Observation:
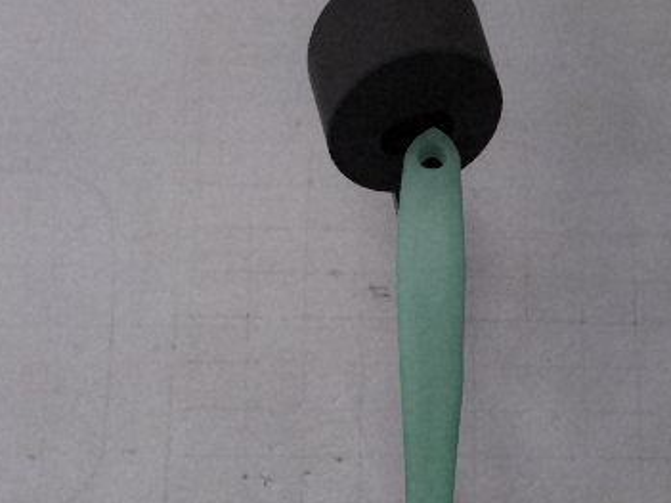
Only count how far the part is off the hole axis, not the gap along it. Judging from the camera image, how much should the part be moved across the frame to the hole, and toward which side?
4.1 mm toward the left
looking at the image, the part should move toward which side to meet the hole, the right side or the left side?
the left side
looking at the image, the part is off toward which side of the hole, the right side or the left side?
the right side
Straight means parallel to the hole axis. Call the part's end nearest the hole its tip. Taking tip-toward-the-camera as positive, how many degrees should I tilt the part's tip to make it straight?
3 degrees
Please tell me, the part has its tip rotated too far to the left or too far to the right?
Too far to the right.
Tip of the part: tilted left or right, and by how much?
Right by 15°
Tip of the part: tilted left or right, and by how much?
Right by 15°
